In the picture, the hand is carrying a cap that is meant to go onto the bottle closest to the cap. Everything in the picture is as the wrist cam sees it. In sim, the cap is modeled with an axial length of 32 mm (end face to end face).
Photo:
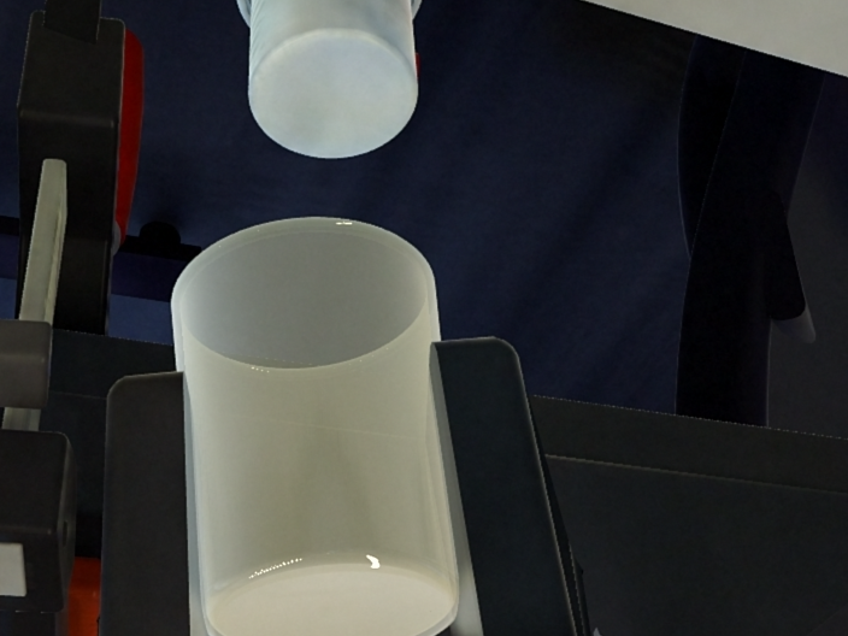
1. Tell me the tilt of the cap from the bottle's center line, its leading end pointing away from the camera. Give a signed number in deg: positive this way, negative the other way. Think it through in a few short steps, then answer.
If it were straight, the cap would be seen about 50° from end-on
It's seen about 54° from end-on
Its rear end leans 54 - 50 = 4° away from the camera, so its leading end points towards the camera
Final answer: -4
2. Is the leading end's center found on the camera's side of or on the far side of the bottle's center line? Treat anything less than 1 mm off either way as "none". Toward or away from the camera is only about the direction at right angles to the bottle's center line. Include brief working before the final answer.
Leading end at [303, 300], bottle at [333, 99]
Gap along the axis ≈ 23.4 mm
Pushed straight on, it lands at [300, 128]
Its miss has a component of 27.6 px away from the camera
Scale that way ≈ 7.39 px/mm
Offset = 27.6 / 7.39 = 3.7 mm
Final answer: Far side
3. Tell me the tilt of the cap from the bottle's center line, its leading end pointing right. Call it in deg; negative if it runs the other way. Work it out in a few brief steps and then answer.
Leading end at [303, 300]
30 mm back along its center line: [331, 601]
If it were straight, that would be at [309, 589]
The difference has a component of 21.6 px right
At about 12.52 px/mm, that's 21.6 / 12.52 = 1.7 mm
Its rear end leans asin(1.7 / 30) = 3° that way, so its leading end points left
Final answer: -3
